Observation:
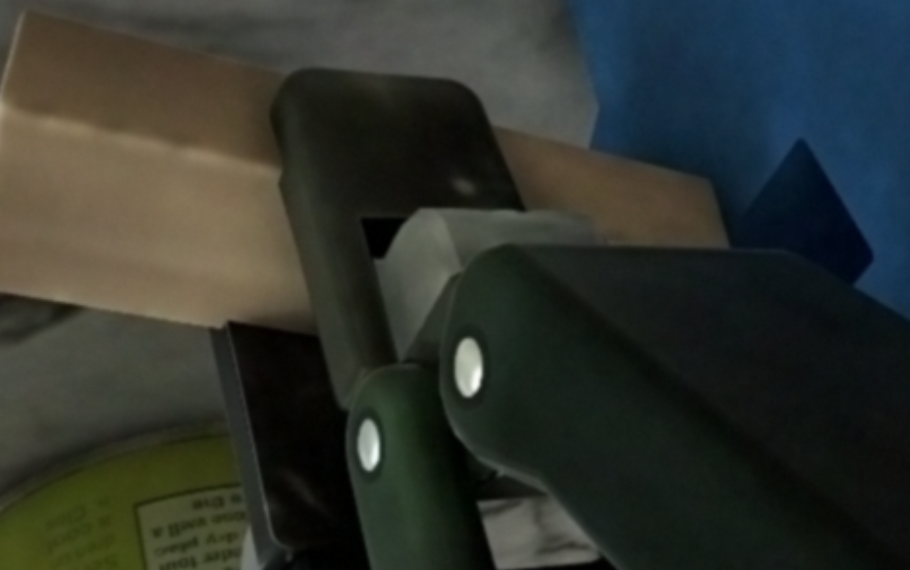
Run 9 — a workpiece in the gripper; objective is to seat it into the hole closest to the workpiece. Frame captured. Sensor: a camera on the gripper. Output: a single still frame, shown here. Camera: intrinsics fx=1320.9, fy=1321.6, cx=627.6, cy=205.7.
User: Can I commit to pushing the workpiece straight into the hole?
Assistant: No. Swing the workpiece's back end 12 degrees down in the image and 8 degrees toward the camera, pivoting on its leading end. Shift the workpiece 1.4 mm up in the image and 14.6 mm toward the camera. Then slide it straight in.

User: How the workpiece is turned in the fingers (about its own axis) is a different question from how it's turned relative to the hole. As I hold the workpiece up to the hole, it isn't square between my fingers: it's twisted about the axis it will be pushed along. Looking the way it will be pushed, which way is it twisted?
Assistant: Counterclockwise

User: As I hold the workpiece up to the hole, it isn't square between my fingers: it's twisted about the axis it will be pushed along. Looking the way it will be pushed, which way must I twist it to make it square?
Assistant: Clockwise
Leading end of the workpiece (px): [676, 291]
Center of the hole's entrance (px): [773, 276]
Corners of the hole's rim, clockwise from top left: [801, 134], [876, 257], [746, 412], [687, 293]
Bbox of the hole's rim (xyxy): [687, 134, 876, 412]
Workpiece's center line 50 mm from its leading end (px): [256, 203]
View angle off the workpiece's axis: 63 degrees
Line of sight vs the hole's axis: 50 degrees
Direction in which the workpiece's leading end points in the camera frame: [0.89, 0.21, 0.40]
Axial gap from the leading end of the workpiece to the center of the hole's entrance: 2.7 mm
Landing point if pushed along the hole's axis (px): [695, 290]
